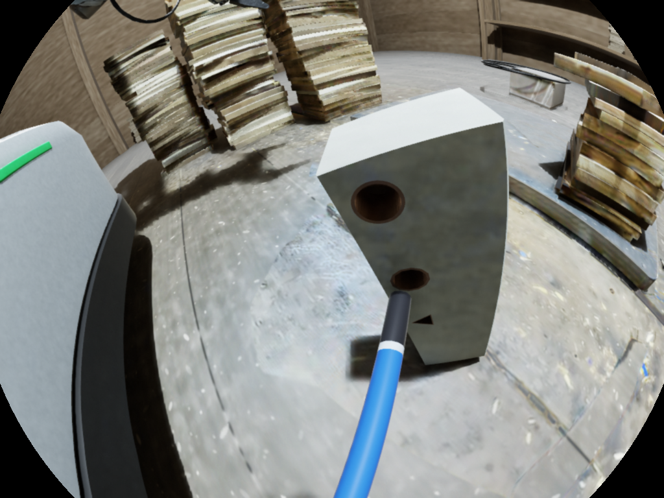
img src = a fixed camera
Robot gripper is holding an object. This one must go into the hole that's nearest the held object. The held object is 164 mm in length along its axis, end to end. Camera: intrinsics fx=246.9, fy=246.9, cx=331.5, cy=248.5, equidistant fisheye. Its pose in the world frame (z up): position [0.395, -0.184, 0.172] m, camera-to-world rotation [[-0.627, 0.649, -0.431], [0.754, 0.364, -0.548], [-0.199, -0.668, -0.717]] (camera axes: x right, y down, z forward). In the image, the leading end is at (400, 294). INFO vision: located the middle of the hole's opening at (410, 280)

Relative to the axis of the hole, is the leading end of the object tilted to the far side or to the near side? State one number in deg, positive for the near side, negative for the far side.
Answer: -8

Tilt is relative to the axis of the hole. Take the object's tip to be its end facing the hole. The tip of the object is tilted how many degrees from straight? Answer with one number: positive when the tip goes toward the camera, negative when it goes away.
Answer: -8°

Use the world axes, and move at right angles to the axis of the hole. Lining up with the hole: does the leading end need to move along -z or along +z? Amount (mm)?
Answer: +z, 5.4 mm

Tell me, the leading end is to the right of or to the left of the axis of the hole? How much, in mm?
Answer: left, 3.4 mm

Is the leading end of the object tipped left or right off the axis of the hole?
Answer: right

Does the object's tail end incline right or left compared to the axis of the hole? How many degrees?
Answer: left, 8°

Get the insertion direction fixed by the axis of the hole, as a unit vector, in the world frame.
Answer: [-0.84, -0.54, 0.00]

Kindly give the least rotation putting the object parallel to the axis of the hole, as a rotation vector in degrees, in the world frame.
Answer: [-4, 6, 9]

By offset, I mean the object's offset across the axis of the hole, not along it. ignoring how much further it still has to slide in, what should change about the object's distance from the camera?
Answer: make it closer

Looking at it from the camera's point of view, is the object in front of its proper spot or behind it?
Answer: behind

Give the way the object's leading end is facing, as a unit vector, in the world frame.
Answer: [-0.91, -0.39, -0.13]
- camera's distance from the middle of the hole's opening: 8.2 cm
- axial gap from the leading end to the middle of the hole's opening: 2.0 mm
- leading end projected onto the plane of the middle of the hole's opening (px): (400, 289)
